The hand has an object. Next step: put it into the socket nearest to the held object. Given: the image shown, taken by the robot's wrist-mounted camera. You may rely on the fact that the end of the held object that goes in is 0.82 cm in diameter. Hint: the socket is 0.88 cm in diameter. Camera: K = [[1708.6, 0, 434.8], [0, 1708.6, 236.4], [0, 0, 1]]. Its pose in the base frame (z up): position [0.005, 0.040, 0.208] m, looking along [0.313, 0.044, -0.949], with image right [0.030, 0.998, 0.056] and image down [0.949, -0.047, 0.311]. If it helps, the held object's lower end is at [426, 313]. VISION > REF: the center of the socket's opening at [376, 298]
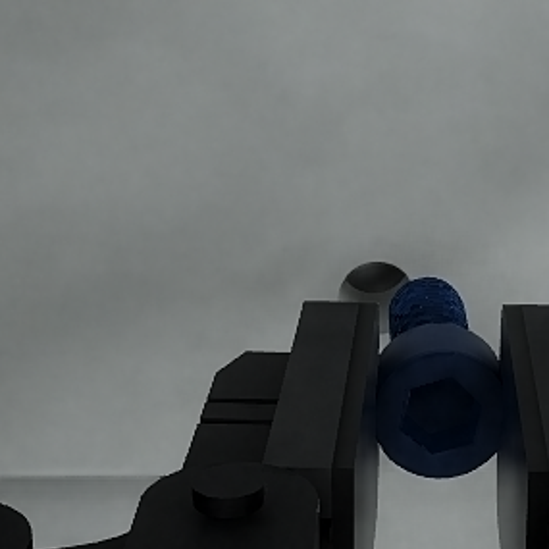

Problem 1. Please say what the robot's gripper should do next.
Move the object 5.4 mm left and 4.6 mm to the far side. Then slide it straight in.

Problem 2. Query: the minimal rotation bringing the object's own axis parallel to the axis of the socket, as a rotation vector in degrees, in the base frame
[0, 1, 0]

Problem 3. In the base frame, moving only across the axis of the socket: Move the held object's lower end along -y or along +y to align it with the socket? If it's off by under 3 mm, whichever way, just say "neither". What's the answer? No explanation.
-y

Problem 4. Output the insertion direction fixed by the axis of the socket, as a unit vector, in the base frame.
[0.00, 0.00, -1.00]

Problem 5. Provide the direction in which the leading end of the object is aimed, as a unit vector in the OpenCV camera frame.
[-0.05, -0.30, 0.95]

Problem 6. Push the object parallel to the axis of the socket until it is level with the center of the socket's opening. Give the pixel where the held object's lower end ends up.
[418, 256]

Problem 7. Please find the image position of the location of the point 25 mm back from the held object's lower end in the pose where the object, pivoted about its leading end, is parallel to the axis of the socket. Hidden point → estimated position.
[440, 408]
